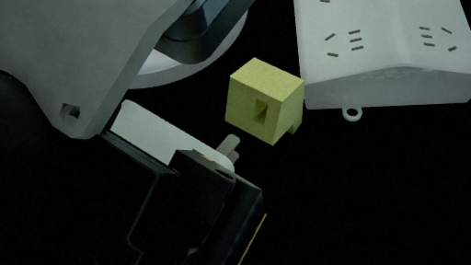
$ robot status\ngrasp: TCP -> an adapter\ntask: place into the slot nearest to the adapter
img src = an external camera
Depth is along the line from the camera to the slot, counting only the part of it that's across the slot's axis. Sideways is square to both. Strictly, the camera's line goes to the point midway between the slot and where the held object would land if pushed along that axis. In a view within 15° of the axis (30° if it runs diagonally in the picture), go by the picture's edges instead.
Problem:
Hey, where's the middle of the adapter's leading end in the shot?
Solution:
(235, 144)

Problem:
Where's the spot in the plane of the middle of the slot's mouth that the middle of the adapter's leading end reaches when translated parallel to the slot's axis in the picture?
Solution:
(267, 114)

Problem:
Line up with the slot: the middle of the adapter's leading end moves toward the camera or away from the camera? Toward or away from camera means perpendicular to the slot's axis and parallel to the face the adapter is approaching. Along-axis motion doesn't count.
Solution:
away

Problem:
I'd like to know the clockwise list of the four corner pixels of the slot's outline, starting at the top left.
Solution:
(256, 98), (268, 104), (263, 125), (252, 120)

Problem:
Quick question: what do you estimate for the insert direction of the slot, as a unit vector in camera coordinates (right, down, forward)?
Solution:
[0.56, -0.51, 0.66]

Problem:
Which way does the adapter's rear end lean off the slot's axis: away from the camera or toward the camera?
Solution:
away

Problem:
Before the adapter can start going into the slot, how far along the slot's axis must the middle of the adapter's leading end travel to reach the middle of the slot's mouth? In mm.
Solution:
30.4 mm

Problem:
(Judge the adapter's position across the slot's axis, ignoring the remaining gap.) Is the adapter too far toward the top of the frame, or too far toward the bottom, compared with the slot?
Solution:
Too far toward the bottom

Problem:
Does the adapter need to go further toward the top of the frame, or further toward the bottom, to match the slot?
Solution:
Further toward the top

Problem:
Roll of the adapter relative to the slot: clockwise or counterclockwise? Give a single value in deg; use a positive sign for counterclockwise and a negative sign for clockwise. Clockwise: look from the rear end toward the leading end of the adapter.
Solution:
-2.6

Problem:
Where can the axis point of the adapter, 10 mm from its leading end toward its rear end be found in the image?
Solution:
(223, 158)

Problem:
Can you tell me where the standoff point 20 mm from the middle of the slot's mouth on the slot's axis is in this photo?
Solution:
(239, 131)

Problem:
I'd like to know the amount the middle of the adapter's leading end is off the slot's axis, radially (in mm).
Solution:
4.4
